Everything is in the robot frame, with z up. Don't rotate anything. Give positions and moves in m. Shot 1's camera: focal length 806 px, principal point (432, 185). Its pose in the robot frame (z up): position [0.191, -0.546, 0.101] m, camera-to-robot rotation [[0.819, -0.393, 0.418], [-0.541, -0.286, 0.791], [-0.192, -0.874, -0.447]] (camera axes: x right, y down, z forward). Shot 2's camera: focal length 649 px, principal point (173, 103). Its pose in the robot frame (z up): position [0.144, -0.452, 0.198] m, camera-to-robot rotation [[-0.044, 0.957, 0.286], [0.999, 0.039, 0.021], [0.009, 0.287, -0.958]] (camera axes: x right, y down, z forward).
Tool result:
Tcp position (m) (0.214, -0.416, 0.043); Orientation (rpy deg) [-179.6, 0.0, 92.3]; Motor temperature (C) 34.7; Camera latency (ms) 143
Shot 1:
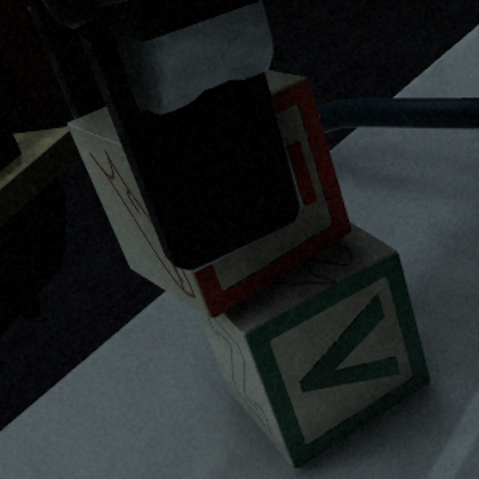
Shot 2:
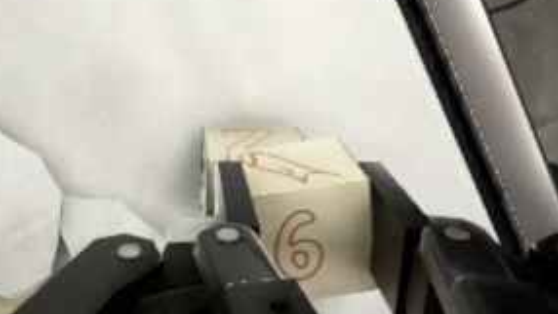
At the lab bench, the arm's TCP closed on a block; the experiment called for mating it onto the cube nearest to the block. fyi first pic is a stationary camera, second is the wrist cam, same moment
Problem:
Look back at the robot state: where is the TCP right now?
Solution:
(0.214, -0.416, 0.043)
